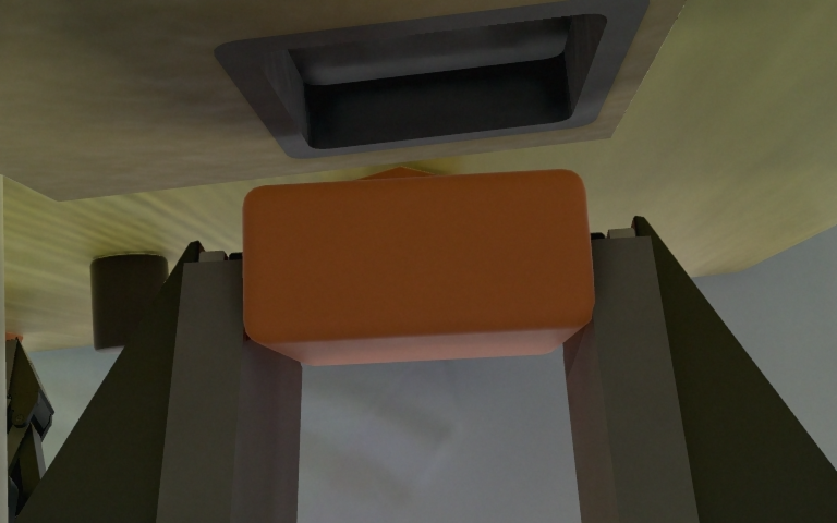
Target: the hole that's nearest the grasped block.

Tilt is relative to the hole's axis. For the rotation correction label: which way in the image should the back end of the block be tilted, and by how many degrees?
Right, 3°
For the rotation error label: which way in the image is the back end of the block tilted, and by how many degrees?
Left, 3°
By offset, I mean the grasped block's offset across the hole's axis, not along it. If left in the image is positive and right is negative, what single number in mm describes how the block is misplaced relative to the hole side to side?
+3.4 mm
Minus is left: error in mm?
-3.4 mm
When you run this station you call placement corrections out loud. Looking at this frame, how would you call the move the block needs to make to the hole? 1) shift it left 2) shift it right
2
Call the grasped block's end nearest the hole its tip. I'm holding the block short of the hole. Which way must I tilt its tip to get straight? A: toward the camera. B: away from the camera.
A
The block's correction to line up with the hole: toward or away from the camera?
Away
